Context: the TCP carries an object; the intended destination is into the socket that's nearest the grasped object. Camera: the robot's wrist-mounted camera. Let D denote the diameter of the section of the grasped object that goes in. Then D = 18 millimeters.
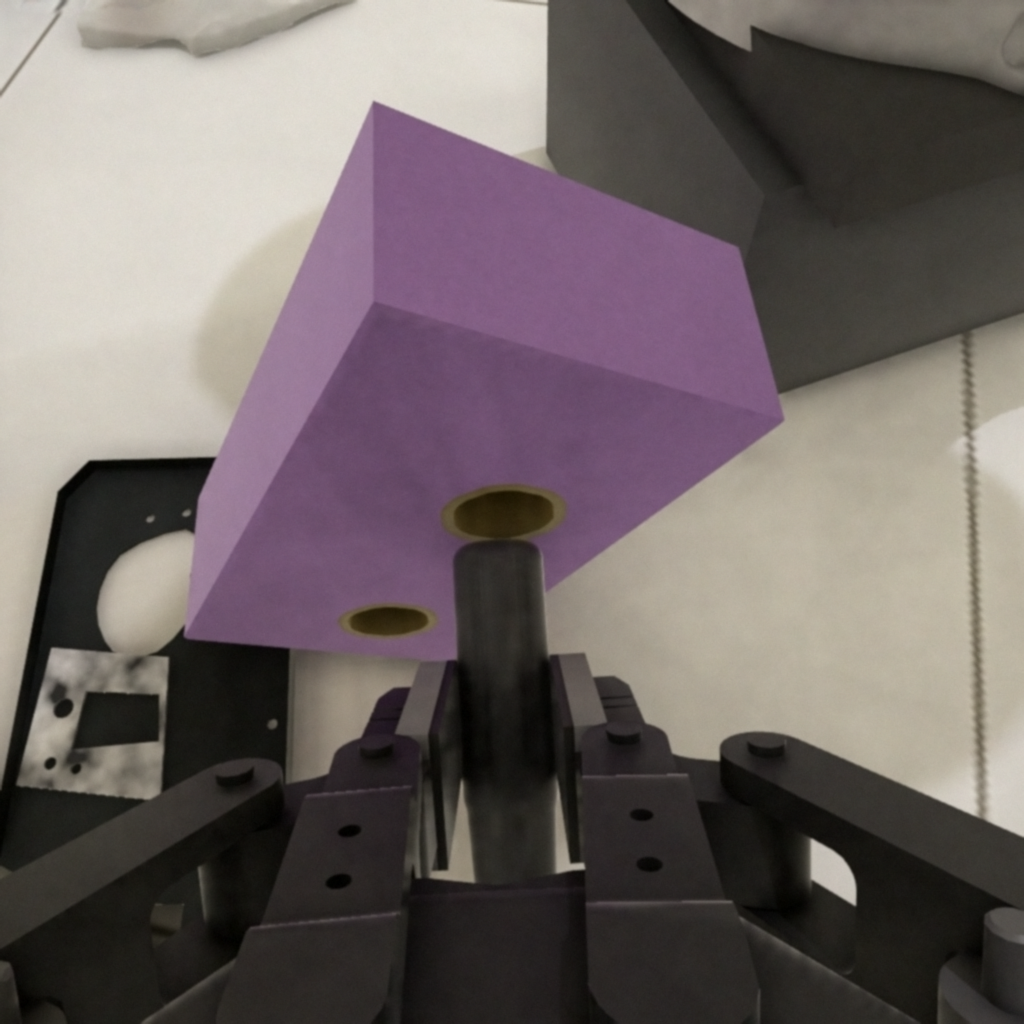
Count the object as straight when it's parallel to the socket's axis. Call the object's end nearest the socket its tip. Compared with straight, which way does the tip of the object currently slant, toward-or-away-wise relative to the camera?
Toward the camera
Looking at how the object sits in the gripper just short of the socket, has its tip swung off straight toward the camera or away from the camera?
Its tip has swung 19° toward the camera.
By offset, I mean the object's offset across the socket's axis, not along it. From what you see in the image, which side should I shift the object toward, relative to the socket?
The right
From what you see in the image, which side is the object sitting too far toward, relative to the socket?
The left
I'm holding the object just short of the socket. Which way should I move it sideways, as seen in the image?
Right.
